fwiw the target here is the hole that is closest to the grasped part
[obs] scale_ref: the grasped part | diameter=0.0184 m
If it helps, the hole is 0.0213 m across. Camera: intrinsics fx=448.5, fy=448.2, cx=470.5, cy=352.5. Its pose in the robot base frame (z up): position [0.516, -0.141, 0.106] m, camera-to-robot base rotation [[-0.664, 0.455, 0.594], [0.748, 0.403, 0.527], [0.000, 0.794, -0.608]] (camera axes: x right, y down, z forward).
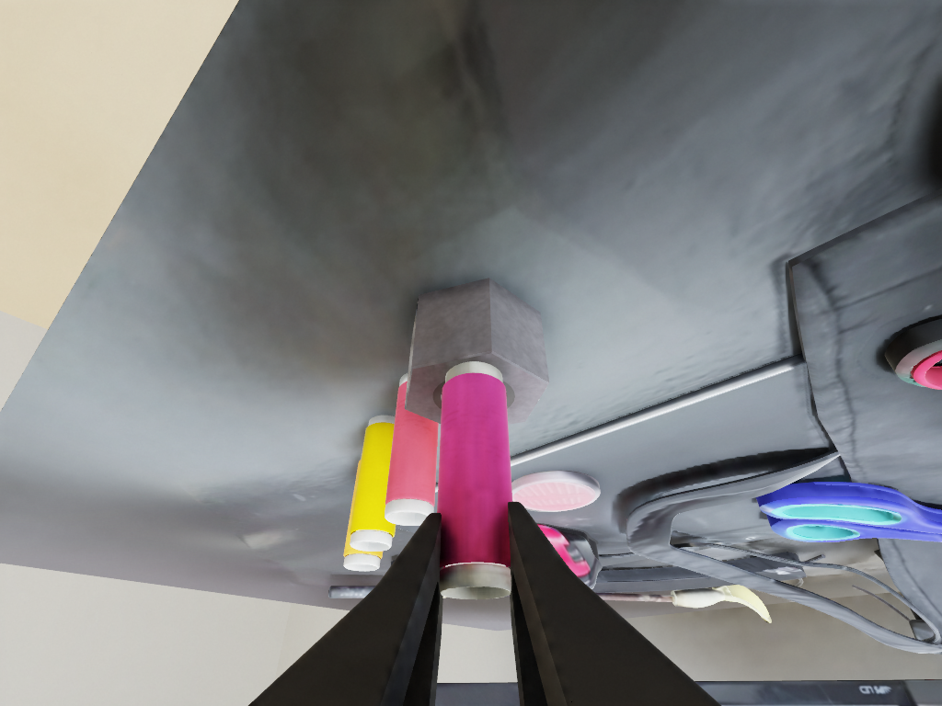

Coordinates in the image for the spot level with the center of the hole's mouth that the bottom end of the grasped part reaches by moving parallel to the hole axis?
(473, 374)
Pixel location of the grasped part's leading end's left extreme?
(445, 377)
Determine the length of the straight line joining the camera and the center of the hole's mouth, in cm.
14.5 cm
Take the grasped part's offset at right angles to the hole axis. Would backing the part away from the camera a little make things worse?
No
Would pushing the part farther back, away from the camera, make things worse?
No
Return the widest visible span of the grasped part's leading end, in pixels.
57 px
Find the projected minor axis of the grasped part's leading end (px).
32 px
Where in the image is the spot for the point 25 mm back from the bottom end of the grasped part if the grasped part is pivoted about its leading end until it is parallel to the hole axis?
(474, 455)
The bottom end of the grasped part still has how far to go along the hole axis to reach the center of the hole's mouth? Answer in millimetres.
0.9 mm
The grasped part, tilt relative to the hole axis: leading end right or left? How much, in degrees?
0°
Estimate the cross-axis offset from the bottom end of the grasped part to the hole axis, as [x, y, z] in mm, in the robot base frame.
[9.7, 8.6, 0.0]
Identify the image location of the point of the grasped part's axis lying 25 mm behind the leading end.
(474, 455)
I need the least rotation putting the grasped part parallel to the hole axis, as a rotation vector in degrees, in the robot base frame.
[0, 0, 0]
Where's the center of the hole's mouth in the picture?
(473, 397)
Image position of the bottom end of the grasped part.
(473, 377)
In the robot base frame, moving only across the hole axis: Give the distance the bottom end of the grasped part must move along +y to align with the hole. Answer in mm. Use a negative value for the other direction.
+8.6
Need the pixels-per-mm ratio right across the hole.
3.1
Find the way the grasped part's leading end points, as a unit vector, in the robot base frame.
[0.01, 0.00, -1.00]
